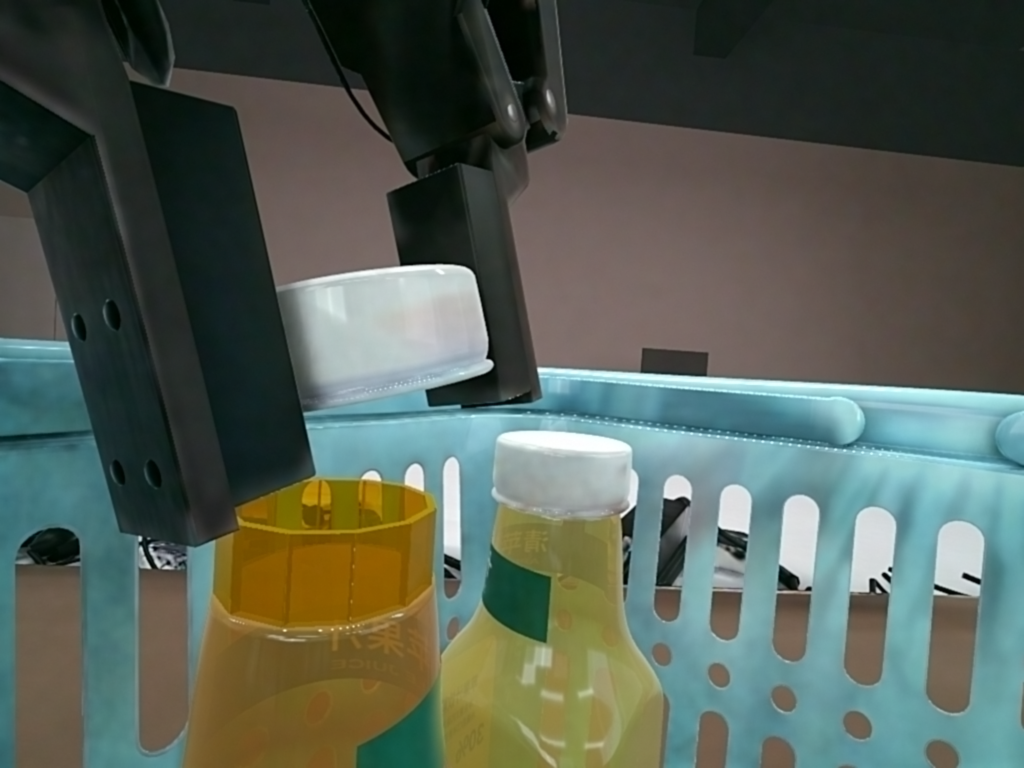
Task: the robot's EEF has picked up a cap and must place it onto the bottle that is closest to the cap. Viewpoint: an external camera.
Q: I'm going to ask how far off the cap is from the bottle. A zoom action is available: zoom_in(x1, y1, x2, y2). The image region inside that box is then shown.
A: zoom_in(140, 150, 600, 610)
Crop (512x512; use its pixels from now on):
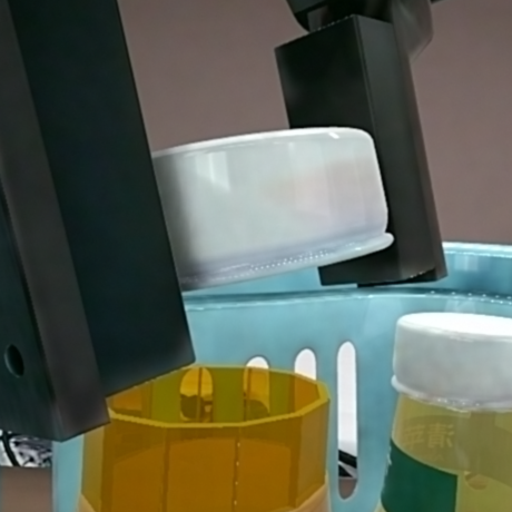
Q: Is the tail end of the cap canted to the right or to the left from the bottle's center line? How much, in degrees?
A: Left, 14.7°
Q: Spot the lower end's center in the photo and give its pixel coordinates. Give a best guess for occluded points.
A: [266, 266]
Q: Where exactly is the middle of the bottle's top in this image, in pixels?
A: [216, 390]
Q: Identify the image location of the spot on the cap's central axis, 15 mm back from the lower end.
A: [246, 167]
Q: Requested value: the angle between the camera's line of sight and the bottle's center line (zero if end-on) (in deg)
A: 74.9°
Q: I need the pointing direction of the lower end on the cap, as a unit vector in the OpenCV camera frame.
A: [0.18, 0.98, 0.11]
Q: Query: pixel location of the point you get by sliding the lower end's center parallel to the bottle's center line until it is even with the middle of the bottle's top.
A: [259, 386]
